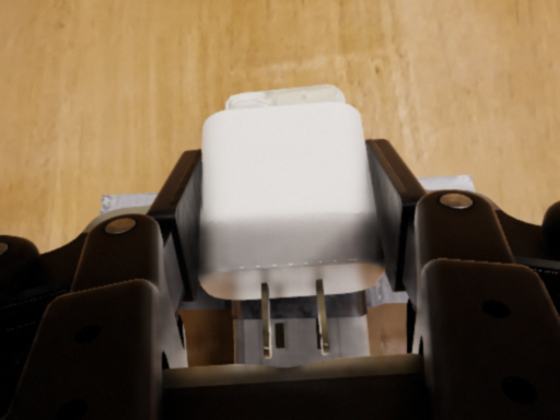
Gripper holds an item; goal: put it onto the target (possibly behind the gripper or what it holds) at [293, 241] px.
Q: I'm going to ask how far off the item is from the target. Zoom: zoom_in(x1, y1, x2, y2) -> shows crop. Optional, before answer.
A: zoom_in(160, 10, 460, 310)
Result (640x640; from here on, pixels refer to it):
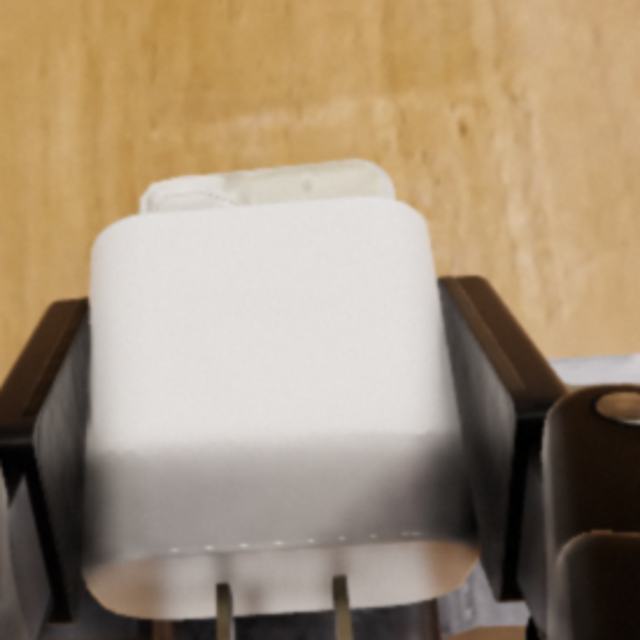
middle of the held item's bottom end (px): (274, 459)
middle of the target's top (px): (284, 494)
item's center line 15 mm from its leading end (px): (270, 411)
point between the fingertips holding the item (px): (268, 357)
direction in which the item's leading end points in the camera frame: [0.05, 0.42, 0.91]
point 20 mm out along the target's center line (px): (272, 471)
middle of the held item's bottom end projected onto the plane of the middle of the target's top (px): (281, 474)

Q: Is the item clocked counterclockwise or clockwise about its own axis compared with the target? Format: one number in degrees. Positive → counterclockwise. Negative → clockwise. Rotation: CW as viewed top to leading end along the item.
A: 1

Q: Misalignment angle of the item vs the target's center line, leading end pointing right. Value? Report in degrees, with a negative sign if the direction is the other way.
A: -3

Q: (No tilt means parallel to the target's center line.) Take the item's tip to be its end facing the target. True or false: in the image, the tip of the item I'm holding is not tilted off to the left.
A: False

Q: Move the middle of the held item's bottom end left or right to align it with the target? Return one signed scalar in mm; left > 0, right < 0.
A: -0.4

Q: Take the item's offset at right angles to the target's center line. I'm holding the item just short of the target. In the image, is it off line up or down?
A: up

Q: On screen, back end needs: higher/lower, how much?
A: Lower, 12°

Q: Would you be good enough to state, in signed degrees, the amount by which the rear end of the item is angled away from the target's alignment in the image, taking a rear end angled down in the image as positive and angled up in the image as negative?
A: -12°
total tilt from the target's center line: 12°
